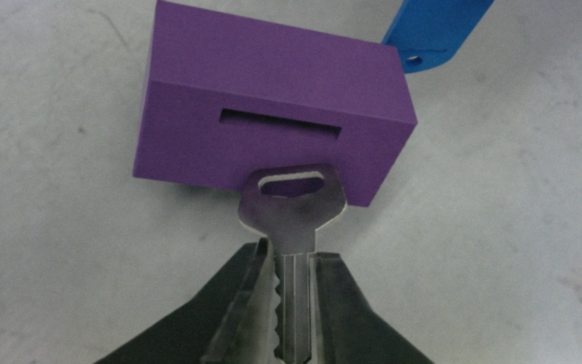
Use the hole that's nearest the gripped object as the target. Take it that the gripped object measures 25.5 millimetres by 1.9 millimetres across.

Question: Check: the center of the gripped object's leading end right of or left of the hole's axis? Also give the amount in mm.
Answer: Right, 2 mm
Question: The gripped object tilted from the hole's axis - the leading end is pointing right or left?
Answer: Right
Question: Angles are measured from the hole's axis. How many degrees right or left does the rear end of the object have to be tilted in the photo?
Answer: 4° right.
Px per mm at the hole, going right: 4.4
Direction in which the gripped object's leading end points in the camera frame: [0.00, -0.78, 0.62]
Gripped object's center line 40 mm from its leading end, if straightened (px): (306, 314)
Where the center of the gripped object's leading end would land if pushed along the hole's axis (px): (291, 164)
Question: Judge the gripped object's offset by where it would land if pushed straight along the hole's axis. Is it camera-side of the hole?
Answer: No.
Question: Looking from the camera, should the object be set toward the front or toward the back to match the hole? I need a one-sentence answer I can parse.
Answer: It should be set toward the front.
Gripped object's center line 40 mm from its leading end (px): (292, 318)
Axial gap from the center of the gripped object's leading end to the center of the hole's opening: 1 mm
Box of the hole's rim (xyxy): [218, 108, 342, 141]
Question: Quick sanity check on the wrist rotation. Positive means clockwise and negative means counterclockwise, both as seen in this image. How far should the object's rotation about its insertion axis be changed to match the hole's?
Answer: 25°
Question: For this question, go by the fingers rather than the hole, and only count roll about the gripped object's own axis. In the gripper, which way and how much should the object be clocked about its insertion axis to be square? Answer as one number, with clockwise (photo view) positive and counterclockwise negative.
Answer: 7°
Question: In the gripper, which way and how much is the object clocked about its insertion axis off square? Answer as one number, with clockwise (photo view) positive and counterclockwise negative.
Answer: -7°
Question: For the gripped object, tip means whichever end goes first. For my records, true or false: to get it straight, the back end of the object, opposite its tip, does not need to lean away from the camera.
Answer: True
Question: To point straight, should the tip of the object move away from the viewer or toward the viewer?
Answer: away
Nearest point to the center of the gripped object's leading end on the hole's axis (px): (281, 128)
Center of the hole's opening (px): (281, 125)
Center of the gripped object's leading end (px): (292, 167)
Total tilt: 5 degrees
